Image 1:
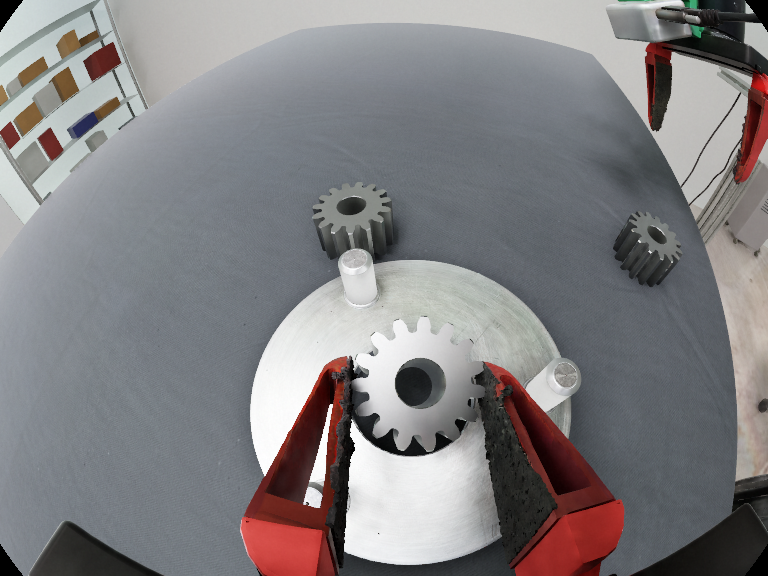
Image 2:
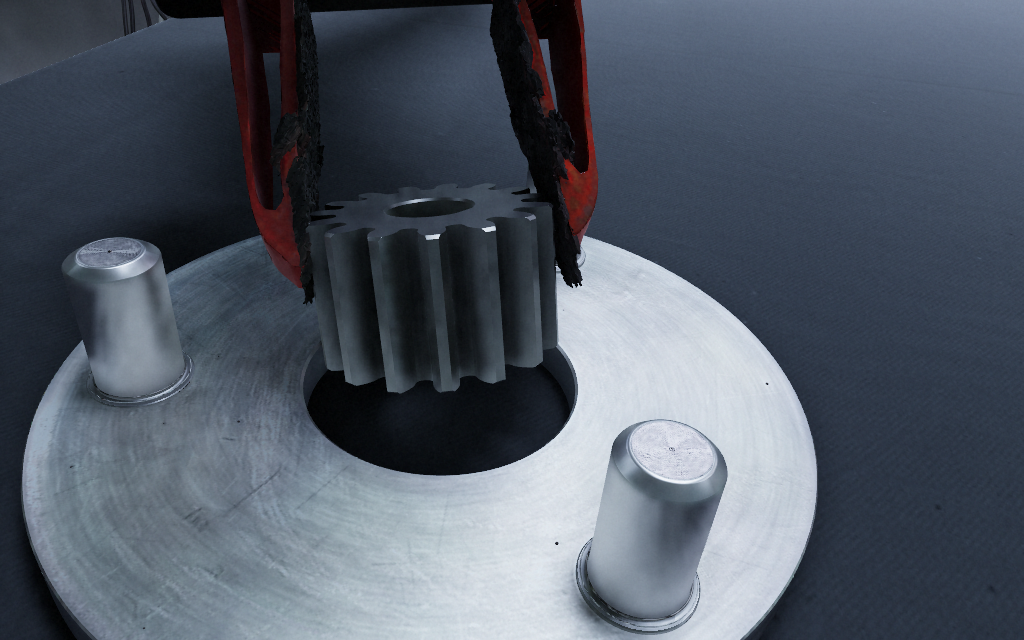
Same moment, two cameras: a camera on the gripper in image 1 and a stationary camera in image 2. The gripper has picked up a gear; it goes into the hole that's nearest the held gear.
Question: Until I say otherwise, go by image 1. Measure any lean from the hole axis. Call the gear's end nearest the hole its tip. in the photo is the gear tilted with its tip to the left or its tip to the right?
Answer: left
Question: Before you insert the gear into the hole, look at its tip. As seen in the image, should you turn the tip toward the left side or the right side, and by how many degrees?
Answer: The right side, 6 degrees
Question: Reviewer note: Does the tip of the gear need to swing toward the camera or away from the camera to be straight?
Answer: The tip needs to swing 15° toward the camera.
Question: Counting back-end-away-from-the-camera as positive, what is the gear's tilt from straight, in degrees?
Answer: -15 degrees
